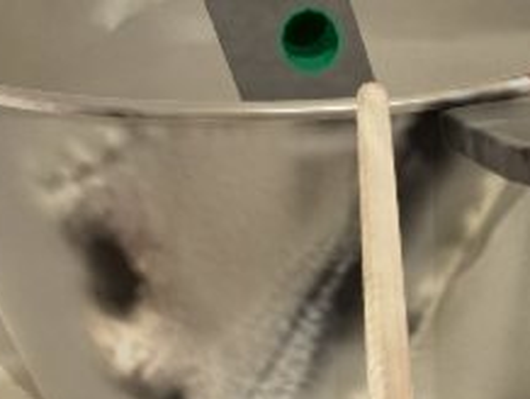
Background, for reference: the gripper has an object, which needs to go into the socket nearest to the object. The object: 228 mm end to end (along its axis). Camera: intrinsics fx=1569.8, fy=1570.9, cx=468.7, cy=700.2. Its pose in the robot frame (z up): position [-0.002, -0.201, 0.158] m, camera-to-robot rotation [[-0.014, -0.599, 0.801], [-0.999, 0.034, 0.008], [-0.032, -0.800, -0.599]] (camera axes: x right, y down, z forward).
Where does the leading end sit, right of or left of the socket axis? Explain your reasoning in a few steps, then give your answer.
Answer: Leading end at (372, 96), socket at (310, 40)
Gap along the axis ≈ 58.2 mm
Pushed straight in, it lands at (326, 11)
Its miss has a component of 18.0 px right
Scale that way ≈ 5.19 px/mm
Offset = 18.0 / 5.19 = 3.5 mm
Answer: right

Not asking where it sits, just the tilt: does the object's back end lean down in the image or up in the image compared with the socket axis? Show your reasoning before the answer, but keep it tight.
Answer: Leading end at (372, 96)
50 mm back along its center line: (378, 228)
If it were straight, that would be at (426, 198)
The difference has a component of 27.9 px down in the image
At about 7.2 px/mm, that's 27.9 / 7.2 = 3.9 mm
Its back end leans asin(3.9 / 50) = 4° that way, so its leading end points up in the image
Answer: down

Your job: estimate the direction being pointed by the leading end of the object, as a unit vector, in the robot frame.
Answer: [1.00, 0.05, 0.07]

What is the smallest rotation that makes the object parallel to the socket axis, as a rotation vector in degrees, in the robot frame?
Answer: [-1, 4, 8]

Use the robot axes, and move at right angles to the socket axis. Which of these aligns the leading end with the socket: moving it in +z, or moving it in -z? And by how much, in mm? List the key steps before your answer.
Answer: Move right ≈ -3.5 mm, along [0.18, -0.98, -0.03]
Move down in the image ≈ 5.0 mm, along [-0.01, 0.03, -1.00]
z: -3.5 × -0.03 + 5.0 × -1.0 = -4.9 mm
Answer: -z, 4.9 mm

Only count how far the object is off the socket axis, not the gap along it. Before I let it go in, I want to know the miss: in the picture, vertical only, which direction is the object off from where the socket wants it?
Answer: Up

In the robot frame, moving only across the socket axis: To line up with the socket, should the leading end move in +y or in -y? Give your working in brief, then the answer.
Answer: Move right ≈ -3.5 mm, along [0.18, -0.98, -0.03]
Move down in the image ≈ 5.0 mm, along [-0.01, 0.03, -1.00]
y: -3.5 × -0.98 + 5.0 × 0.03 = 3.6 mm
Answer: +y

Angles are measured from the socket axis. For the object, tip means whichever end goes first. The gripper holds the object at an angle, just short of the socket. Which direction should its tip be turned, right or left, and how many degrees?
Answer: Left, 8 degrees

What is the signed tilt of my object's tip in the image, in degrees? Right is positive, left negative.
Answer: 8°
